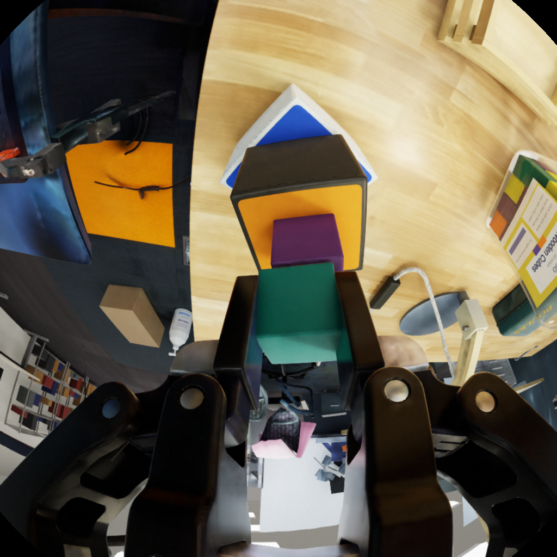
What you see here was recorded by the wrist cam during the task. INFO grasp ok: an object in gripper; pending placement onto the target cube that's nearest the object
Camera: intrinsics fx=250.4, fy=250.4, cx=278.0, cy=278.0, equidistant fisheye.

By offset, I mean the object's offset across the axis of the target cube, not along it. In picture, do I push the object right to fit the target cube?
Yes
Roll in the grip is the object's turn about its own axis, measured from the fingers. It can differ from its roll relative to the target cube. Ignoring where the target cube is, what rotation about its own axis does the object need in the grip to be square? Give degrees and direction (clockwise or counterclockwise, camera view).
6° clockwise
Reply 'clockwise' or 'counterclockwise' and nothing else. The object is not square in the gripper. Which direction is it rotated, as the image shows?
counterclockwise
